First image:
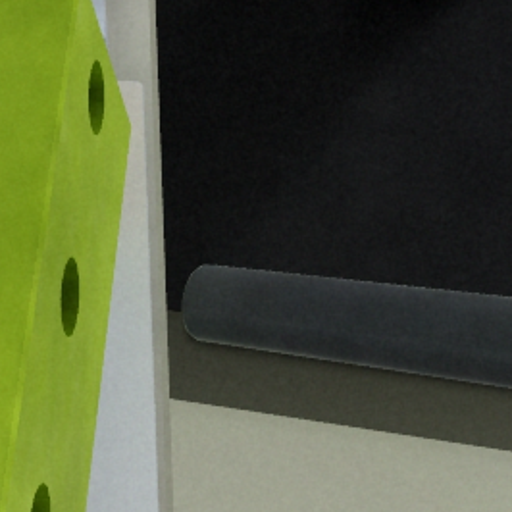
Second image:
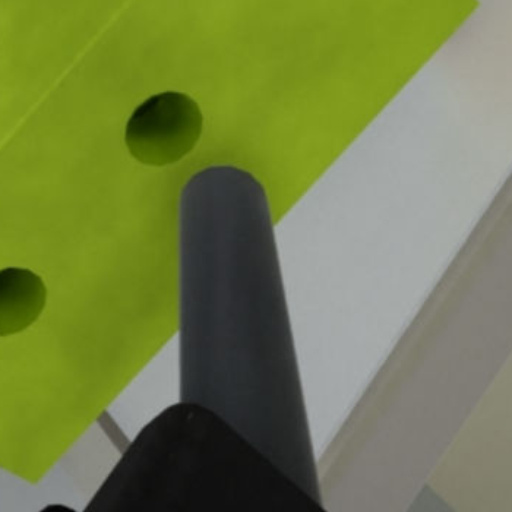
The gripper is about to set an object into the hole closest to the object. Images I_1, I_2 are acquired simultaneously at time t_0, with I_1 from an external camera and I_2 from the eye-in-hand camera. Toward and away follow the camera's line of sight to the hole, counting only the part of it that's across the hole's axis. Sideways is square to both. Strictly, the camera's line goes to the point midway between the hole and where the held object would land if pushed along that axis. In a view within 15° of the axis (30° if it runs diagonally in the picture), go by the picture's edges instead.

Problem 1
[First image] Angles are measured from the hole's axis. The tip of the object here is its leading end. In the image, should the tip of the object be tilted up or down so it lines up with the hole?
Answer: down

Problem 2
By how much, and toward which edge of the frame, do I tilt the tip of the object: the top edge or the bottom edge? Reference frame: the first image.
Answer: 4.5° toward the bottom edge

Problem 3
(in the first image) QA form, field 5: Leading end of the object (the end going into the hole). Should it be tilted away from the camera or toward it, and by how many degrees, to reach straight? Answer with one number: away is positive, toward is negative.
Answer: -22.9°

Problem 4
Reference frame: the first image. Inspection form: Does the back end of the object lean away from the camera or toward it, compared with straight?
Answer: The back end leans 22.9° toward the camera.

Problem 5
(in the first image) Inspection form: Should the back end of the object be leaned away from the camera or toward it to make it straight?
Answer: The back end should be leaned 22.9° away from the camera.
